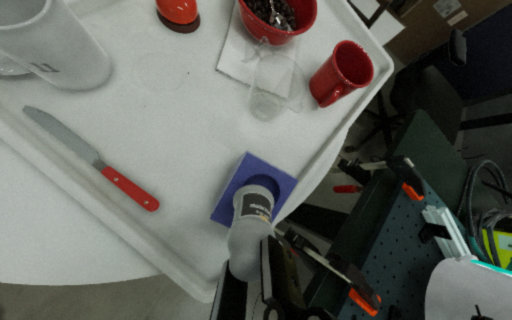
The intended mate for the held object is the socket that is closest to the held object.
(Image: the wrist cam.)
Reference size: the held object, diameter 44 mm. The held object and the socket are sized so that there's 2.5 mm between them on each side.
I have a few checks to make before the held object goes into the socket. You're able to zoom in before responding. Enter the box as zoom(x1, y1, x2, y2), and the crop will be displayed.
zoom(160, 140, 310, 290)
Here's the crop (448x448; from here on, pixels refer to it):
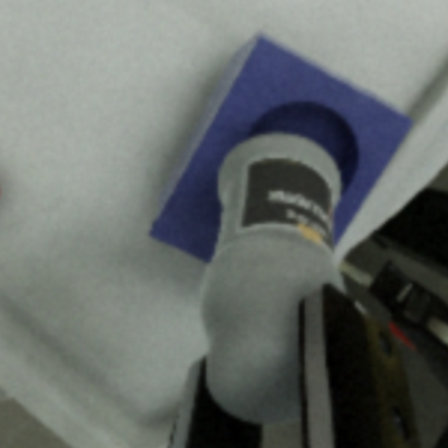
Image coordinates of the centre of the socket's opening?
(300, 158)
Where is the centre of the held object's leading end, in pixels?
(279, 183)
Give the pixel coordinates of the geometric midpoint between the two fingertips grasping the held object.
(277, 336)
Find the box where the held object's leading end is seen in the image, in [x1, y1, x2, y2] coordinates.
[219, 131, 340, 229]
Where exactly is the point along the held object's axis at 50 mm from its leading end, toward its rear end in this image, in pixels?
(272, 308)
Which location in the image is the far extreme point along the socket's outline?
(308, 211)
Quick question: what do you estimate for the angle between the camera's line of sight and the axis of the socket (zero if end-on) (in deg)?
23°
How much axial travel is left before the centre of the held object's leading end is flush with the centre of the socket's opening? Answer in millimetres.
Hard to tell from this far: probably 13 to 33 mm. A closer look would help.
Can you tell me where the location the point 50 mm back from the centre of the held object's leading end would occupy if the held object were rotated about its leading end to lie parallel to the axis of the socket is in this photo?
(287, 271)
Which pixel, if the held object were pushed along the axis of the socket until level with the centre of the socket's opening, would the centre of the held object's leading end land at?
(277, 156)
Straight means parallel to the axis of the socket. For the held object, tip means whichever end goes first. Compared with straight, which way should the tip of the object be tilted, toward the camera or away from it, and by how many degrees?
Away from the camera, 13°
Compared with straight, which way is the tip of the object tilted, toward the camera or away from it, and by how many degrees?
Toward the camera, 13°
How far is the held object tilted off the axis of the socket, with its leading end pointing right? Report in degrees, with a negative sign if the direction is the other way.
6
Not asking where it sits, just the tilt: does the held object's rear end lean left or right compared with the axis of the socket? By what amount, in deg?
left, 6°
